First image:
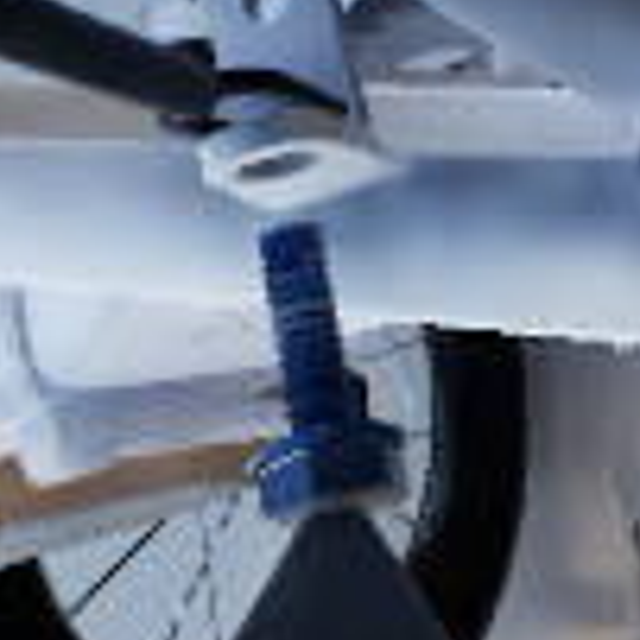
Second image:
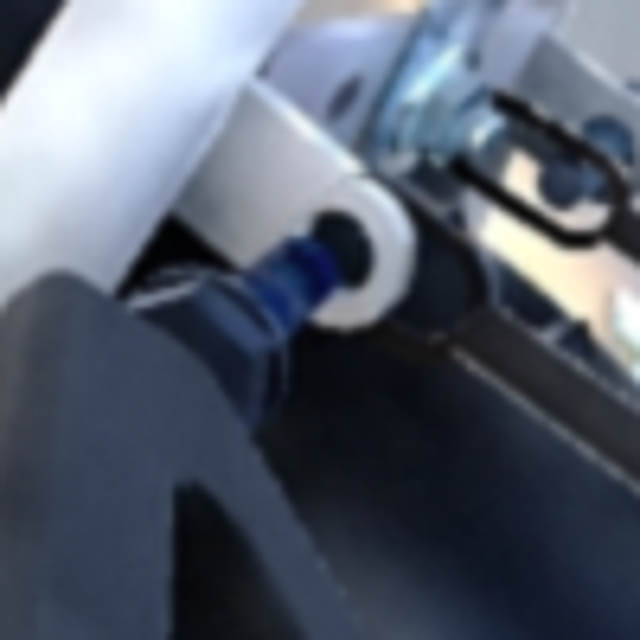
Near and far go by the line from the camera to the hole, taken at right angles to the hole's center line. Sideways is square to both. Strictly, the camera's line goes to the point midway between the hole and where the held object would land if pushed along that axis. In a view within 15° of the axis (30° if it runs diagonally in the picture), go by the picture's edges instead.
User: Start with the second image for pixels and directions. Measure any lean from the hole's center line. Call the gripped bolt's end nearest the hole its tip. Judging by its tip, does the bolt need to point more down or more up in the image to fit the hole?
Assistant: down
